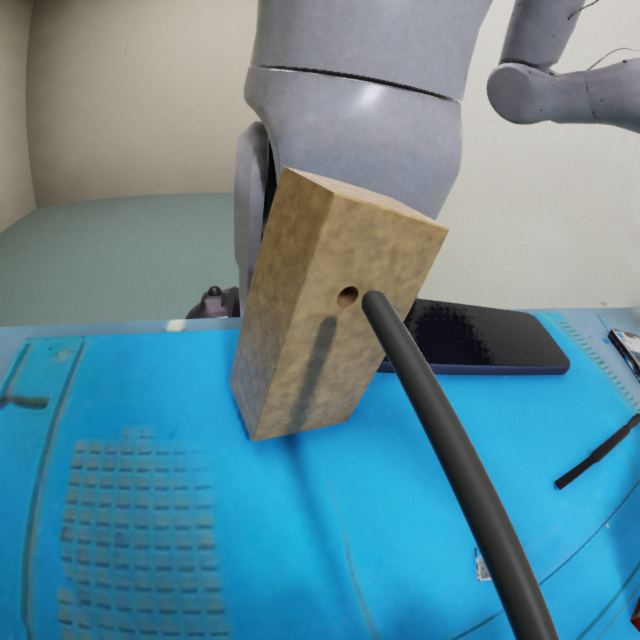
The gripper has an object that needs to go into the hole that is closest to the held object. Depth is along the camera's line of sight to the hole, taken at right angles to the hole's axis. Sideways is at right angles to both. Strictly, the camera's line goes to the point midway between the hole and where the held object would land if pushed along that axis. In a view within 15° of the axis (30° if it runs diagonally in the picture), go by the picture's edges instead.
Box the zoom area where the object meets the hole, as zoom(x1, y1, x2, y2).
zoom(300, 160, 510, 370)
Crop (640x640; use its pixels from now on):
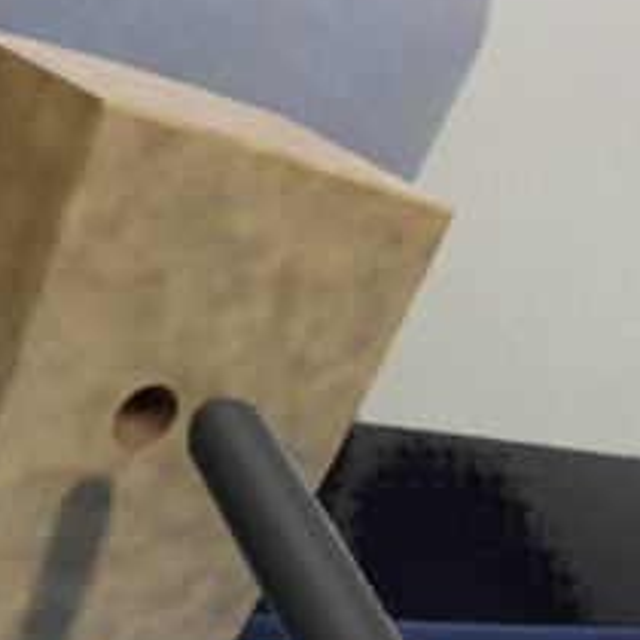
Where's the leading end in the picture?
(211, 410)
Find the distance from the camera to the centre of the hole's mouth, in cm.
9.0 cm
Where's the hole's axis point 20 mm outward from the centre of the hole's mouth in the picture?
(271, 550)
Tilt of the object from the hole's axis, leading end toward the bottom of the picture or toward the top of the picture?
up
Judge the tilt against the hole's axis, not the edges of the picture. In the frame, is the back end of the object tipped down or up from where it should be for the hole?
down
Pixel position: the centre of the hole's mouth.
(145, 417)
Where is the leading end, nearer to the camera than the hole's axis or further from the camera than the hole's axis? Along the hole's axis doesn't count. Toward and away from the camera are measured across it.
nearer
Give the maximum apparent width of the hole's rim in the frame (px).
77 px
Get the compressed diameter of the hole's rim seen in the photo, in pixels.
51 px
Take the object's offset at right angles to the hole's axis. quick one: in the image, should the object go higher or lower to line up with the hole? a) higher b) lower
b
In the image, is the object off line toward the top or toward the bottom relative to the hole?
Toward the top
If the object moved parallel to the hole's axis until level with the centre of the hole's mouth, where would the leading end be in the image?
(124, 328)
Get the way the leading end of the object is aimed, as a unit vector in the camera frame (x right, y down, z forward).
[-0.27, -0.70, 0.66]
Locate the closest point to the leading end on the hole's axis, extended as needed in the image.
(226, 502)
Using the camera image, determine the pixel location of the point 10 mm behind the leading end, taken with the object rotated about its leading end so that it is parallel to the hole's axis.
(290, 486)
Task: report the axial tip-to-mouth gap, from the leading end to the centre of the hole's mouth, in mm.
13.4 mm
